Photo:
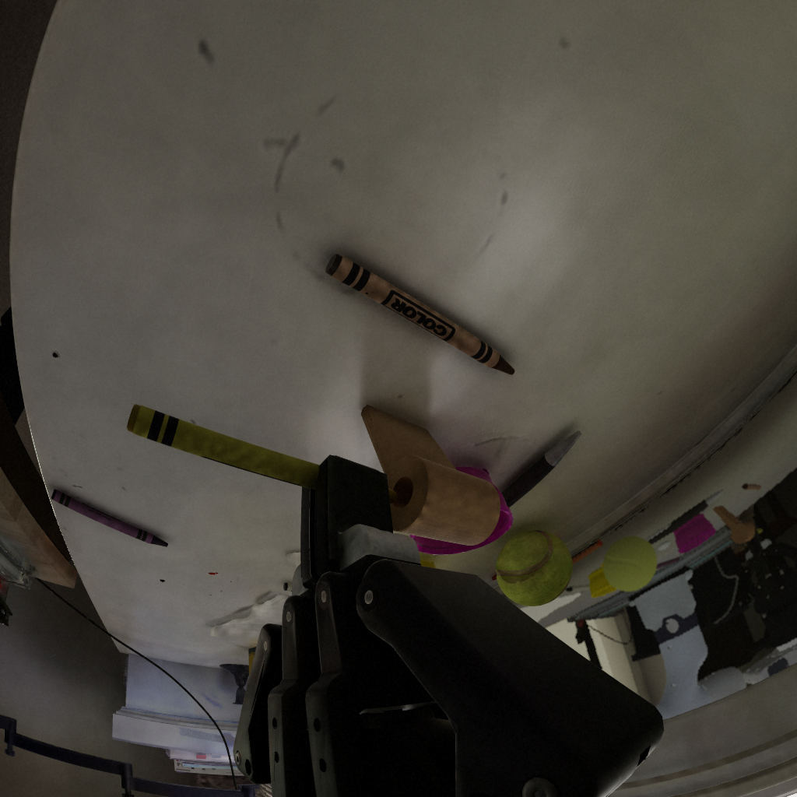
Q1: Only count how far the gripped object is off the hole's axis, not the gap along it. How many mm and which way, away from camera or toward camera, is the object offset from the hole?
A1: 3 mm away from the camera.
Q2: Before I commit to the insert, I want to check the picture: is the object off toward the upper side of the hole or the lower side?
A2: It's off toward the lower side in the picture.
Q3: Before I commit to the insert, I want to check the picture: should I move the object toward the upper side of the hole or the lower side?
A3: Move it toward the upper side in the picture.
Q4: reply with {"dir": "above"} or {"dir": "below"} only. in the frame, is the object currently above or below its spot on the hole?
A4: {"dir": "below"}
